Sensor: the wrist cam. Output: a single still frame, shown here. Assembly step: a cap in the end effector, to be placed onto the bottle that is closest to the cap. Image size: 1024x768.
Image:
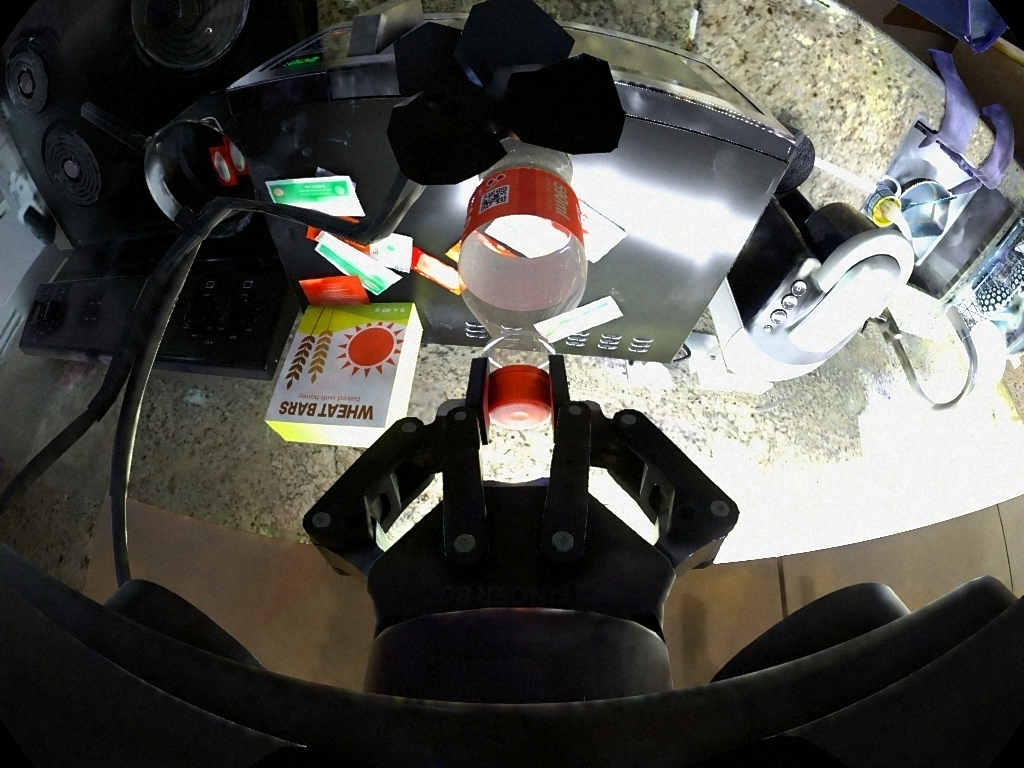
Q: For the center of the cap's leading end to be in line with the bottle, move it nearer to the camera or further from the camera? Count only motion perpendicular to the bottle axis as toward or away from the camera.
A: Nearer
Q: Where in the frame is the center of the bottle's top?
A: (519, 355)
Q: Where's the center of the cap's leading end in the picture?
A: (519, 382)
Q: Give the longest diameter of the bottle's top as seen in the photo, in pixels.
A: 72 px
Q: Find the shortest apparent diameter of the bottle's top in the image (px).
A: 42 px
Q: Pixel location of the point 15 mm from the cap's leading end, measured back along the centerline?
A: (519, 412)
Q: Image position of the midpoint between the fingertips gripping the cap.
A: (518, 371)
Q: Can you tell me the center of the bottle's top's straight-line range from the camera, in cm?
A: 19.4 cm
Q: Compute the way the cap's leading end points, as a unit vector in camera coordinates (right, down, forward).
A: [0.01, -0.85, 0.52]
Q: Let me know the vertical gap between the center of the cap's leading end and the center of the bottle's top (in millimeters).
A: 12.7 mm
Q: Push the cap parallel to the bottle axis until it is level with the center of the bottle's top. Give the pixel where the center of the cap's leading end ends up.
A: (520, 359)
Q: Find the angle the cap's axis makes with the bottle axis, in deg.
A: 1°
